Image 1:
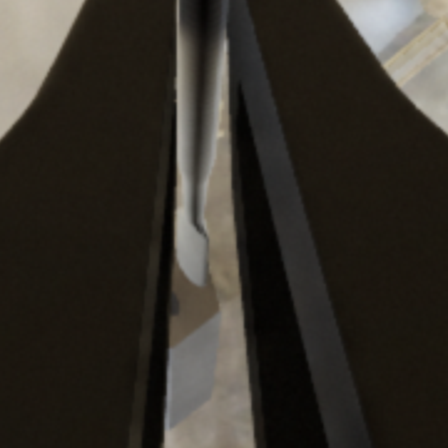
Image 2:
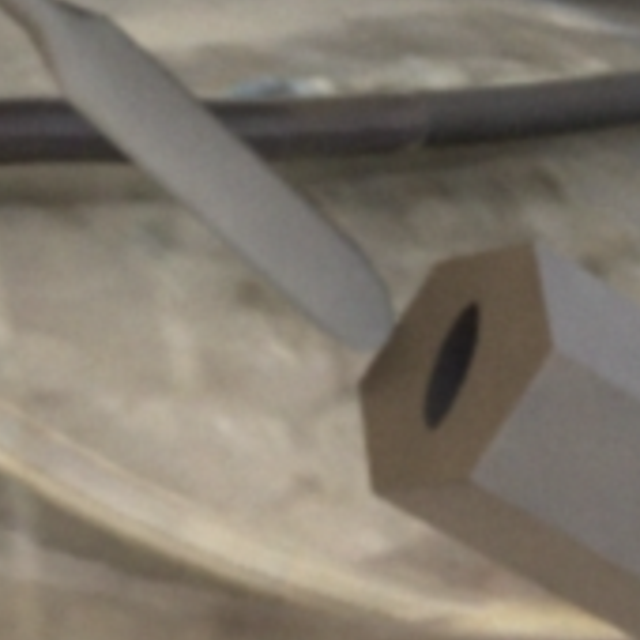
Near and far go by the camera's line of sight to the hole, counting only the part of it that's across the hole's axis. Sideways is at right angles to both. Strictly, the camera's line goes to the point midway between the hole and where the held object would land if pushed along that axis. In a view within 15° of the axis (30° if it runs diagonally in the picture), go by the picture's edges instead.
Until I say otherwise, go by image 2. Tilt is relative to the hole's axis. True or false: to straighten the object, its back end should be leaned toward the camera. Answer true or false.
false

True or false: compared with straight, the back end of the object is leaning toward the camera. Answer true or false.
true

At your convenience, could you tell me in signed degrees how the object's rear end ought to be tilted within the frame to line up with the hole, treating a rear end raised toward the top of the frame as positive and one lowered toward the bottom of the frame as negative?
-9°

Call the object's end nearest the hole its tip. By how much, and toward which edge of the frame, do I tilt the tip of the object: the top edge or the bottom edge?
9° toward the top edge

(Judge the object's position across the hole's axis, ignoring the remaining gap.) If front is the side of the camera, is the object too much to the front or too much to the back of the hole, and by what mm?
Too much to the back, 5 mm.

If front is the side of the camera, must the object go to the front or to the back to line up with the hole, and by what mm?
To the front, 5 mm.
